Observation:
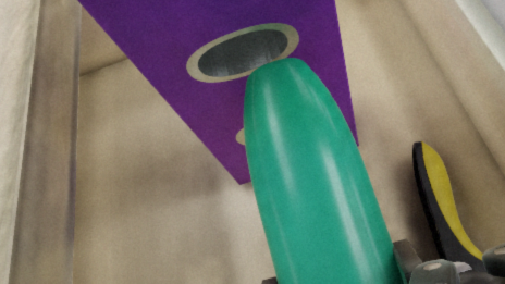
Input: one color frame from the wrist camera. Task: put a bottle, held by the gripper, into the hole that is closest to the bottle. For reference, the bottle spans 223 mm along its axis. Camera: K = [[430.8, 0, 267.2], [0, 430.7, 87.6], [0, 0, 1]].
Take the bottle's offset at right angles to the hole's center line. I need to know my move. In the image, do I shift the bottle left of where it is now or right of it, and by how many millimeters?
Left of it, 12.3 mm
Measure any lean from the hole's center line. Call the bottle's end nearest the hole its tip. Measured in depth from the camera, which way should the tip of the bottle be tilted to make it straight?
Away from the camera
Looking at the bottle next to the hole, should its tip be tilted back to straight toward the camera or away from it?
Its tip should be tilted back away from the camera.
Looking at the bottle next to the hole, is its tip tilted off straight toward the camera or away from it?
Its tip is tilted off toward the camera.
